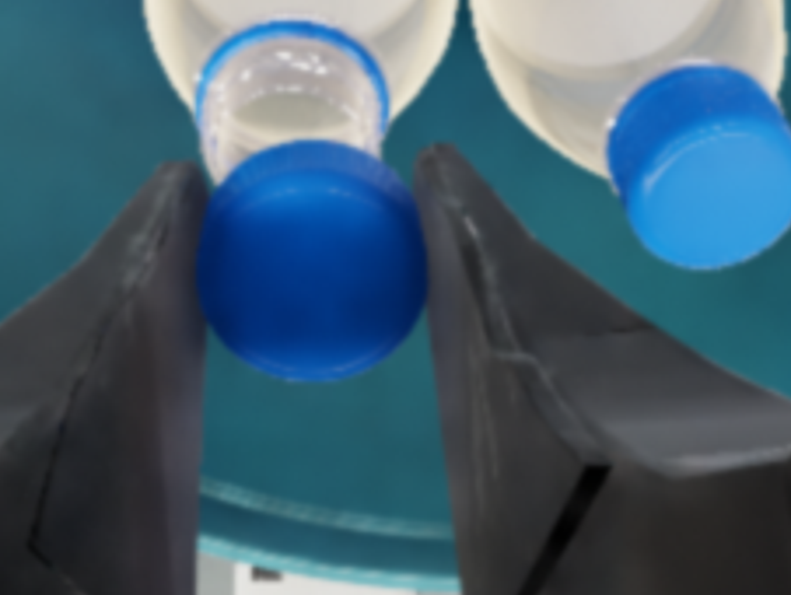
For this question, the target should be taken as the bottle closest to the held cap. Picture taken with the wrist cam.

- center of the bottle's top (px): (289, 156)
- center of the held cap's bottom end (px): (312, 244)
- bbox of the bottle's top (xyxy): [205, 83, 372, 223]
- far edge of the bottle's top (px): (288, 223)
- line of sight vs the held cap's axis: 24°
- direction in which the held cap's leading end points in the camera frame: [-0.02, -0.46, 0.89]
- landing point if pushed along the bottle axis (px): (313, 170)
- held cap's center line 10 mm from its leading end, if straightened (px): (311, 292)
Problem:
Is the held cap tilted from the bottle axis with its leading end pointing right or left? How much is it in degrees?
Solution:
0°
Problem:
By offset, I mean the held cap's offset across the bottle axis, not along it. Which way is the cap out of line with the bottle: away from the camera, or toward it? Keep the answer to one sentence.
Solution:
It is out of line away from the camera.
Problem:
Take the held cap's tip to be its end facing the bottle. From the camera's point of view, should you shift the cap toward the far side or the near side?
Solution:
The near side
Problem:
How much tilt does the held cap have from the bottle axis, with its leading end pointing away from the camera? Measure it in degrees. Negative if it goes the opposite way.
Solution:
14
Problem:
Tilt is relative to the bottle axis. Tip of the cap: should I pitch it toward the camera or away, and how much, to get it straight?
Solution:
Toward, 14°
